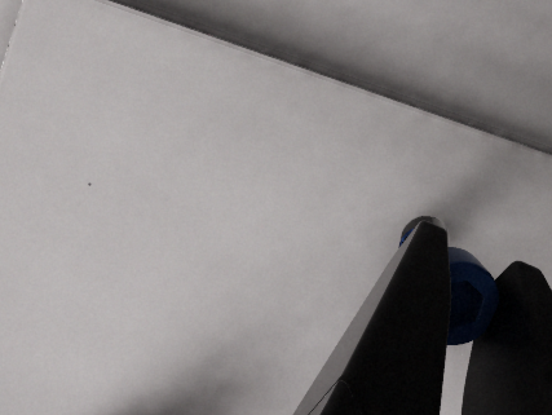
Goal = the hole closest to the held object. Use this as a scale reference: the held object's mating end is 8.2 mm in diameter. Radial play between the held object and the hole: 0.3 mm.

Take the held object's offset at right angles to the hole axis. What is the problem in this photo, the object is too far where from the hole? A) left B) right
A
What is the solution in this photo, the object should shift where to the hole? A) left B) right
B
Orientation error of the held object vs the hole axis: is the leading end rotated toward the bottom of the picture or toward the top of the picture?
Up
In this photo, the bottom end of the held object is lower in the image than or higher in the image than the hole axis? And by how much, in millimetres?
Lower, 1 mm
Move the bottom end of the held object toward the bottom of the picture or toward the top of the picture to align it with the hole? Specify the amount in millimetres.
Up, 1 mm
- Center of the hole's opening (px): (425, 239)
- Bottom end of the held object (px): (419, 247)
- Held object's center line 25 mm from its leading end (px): (453, 294)
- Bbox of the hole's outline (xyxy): [401, 216, 448, 262]
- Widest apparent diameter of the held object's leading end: 45 px
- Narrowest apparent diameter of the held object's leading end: 42 px
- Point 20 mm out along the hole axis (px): (450, 270)
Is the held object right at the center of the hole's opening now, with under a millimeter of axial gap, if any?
No
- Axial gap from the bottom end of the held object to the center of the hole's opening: 3 mm
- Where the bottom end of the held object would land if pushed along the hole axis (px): (416, 243)
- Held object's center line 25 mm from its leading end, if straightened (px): (452, 290)
